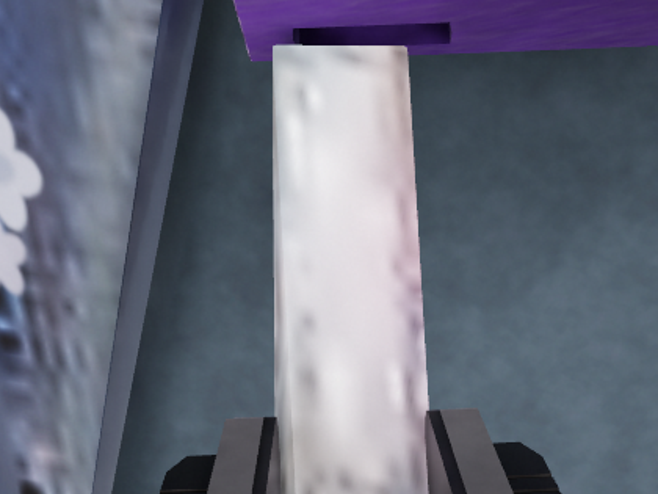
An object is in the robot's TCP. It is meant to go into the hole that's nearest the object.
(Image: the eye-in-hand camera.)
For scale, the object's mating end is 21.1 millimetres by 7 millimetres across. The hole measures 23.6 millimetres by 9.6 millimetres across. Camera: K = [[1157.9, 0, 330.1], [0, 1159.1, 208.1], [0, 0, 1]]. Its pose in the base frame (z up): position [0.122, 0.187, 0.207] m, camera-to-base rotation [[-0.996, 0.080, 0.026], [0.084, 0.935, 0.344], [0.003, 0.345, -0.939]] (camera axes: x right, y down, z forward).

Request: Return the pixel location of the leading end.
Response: (339, 52)

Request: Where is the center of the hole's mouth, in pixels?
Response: (372, 36)

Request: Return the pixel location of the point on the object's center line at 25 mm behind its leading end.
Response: (344, 219)

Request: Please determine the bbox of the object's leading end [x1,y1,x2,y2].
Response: [272, 43, 407, 60]

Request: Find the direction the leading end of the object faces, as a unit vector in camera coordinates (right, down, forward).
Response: [-0.03, -0.98, 0.20]

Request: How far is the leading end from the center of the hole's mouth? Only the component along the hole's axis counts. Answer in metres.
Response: 0.003 m

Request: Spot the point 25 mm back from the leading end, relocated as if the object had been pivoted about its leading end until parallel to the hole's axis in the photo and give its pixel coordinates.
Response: (345, 220)

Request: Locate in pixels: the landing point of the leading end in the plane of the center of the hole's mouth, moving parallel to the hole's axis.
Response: (338, 36)

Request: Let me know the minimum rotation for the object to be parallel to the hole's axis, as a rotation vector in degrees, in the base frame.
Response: [-1, 0, 0]

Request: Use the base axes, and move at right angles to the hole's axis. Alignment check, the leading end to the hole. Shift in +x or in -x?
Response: -x

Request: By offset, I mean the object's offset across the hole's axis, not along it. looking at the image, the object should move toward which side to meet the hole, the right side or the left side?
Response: the right side

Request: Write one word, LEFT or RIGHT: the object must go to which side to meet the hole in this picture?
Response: RIGHT

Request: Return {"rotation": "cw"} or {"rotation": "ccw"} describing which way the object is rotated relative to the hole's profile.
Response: {"rotation": "cw"}

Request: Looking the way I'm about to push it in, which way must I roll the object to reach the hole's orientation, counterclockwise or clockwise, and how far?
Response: Counterclockwise, 9°.
